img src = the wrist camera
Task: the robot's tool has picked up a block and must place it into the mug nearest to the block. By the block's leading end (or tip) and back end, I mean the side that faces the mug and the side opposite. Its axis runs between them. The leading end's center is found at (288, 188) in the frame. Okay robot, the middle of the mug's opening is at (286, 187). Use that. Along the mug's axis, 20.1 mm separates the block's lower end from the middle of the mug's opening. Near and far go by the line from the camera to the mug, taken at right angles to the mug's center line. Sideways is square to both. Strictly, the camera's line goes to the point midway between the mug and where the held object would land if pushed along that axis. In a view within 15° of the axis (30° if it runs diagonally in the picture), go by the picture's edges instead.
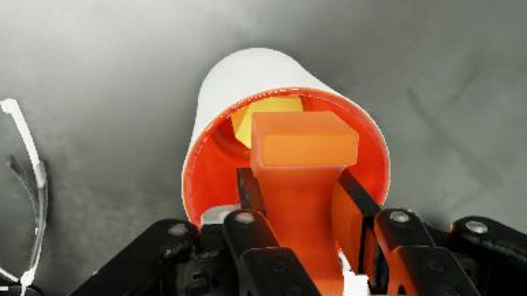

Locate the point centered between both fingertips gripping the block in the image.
(290, 191)
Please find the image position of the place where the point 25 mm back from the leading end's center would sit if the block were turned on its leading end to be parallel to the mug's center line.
(302, 226)
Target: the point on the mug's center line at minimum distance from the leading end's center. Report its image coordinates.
(296, 213)
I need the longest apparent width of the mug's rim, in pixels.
196 px
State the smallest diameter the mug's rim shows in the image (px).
168 px
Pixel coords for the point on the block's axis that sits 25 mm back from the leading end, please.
(302, 218)
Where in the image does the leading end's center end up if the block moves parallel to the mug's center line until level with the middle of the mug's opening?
(279, 165)
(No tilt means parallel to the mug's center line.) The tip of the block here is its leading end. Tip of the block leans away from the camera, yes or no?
Yes
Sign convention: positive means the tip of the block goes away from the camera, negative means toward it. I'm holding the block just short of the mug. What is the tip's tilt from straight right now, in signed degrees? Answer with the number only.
6
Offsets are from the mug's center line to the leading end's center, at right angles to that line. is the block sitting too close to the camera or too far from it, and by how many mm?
too close to the camera, 11.6 mm
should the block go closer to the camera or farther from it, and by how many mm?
farther from the camera, 11.6 mm
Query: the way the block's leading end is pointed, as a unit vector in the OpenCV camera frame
[-0.03, -0.29, 0.96]
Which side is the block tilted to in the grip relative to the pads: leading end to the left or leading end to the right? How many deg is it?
0°
